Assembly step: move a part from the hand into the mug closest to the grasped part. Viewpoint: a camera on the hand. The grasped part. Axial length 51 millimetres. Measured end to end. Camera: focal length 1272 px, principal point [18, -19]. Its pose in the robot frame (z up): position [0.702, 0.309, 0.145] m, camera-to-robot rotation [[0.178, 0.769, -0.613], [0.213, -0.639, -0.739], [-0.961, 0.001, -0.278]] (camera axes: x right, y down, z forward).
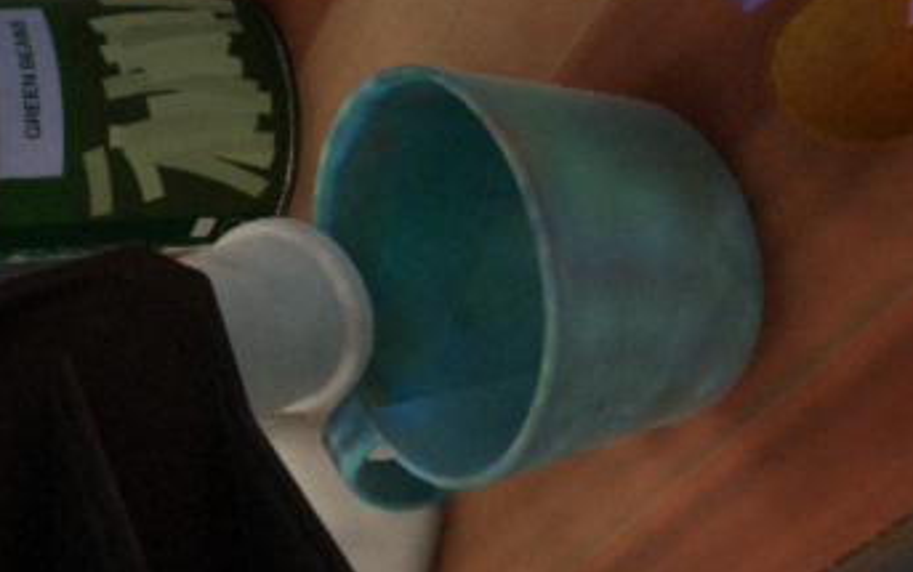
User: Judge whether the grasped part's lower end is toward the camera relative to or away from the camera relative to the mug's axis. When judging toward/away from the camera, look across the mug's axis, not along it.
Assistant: away
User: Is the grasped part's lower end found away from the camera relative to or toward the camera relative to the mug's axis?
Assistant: away
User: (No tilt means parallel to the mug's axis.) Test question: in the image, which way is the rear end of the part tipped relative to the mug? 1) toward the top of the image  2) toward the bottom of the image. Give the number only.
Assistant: 2
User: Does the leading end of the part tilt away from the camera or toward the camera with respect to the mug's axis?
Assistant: away
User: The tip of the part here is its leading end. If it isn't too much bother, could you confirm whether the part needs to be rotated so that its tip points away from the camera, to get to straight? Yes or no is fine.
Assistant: No
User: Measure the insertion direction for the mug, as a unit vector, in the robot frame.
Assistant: [0.00, 0.00, -1.00]
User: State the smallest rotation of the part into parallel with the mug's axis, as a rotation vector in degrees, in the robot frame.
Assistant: [24, -21, 0]
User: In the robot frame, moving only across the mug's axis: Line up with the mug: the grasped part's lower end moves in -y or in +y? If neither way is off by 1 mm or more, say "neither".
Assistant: +y
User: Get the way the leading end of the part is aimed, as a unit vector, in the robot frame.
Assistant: [-0.34, -0.39, -0.85]
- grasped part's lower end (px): [289, 310]
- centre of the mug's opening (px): [412, 270]
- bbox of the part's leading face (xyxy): [211, 216, 376, 406]
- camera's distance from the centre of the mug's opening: 19.5 cm
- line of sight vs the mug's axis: 58°
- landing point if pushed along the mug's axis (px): [334, 306]
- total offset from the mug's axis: 24 mm
